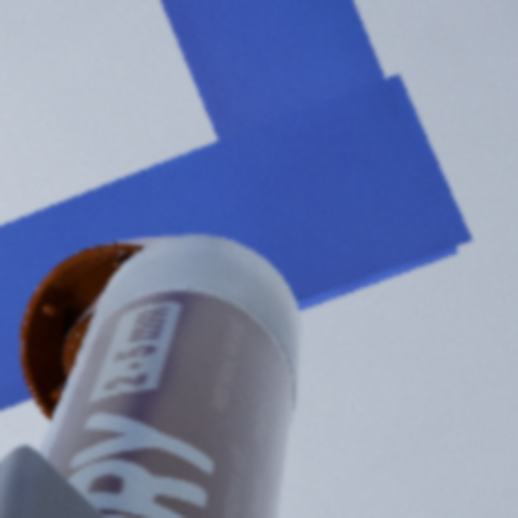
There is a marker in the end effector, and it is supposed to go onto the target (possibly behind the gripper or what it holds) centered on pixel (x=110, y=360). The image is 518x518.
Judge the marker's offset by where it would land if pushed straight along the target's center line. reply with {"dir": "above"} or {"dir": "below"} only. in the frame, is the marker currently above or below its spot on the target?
{"dir": "above"}
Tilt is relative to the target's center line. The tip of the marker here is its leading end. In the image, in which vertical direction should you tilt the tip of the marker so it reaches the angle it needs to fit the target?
Down
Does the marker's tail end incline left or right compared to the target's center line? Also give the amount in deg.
6° right
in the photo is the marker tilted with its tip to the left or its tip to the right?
left
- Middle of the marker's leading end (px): (198, 334)
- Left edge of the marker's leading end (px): (95, 333)
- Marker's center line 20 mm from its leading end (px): (178, 409)
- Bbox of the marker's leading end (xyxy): [95, 233, 303, 433]
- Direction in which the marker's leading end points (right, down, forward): [0.10, -0.22, 0.97]
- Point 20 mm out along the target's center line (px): (55, 404)
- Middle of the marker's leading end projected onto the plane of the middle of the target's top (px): (204, 329)
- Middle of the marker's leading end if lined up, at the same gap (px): (103, 365)
